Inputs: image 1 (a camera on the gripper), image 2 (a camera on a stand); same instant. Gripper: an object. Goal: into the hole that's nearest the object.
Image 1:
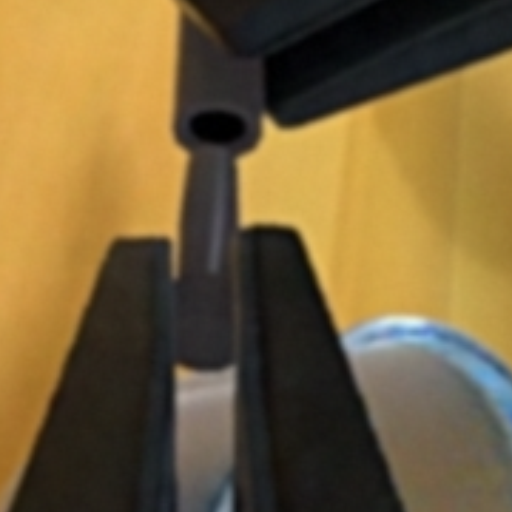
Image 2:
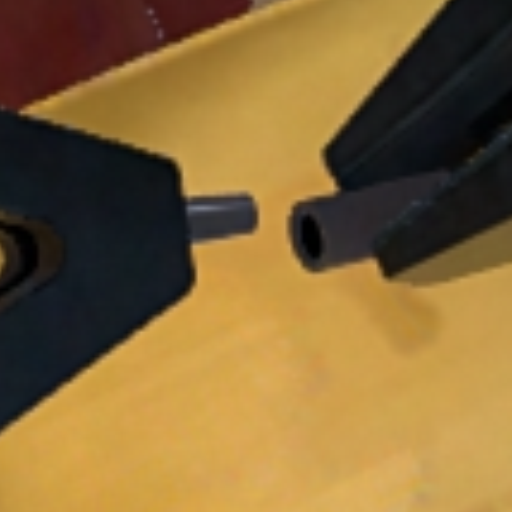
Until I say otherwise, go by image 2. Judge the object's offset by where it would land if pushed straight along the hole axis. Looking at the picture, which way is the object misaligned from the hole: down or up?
Up
